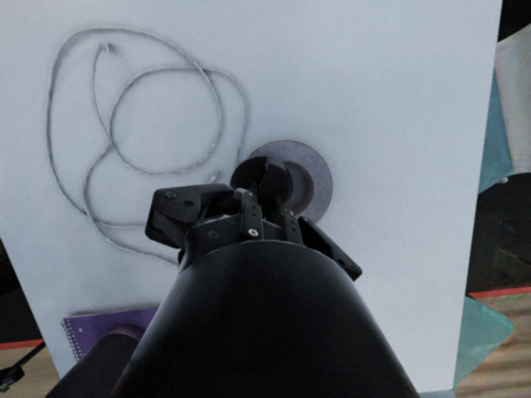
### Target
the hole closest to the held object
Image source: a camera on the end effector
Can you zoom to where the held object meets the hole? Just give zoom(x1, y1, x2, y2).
zoom(200, 80, 390, 270)
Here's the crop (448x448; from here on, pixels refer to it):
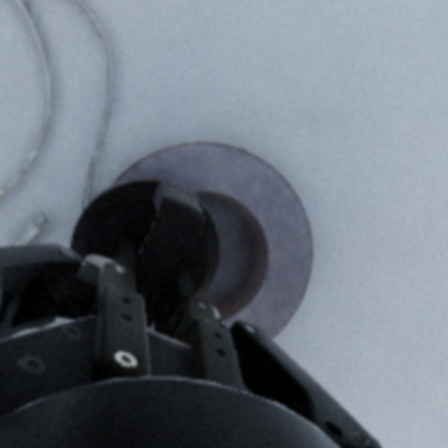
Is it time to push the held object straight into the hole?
Not yet. Swing the held object's back end 11° toward the top of the picture, pivoting on its leading end. Move the held object 31 mm right and 8 mm toward the bottom of the picture. Then guide it straight in.
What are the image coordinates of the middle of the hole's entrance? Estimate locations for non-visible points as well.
[199, 260]
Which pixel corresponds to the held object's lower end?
[145, 248]
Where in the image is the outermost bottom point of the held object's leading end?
[145, 312]
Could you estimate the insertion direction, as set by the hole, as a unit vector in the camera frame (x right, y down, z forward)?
[-0.02, -0.19, 0.98]
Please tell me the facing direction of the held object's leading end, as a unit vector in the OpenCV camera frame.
[-0.03, -0.38, 0.92]
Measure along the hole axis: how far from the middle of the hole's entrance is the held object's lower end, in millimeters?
Hard to tell from nearly end-on: roughly 2 to 26 mm. A look from the side would help.
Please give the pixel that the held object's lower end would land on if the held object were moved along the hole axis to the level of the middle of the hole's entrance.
[145, 247]
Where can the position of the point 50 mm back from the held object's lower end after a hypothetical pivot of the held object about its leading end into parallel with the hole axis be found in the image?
[144, 261]
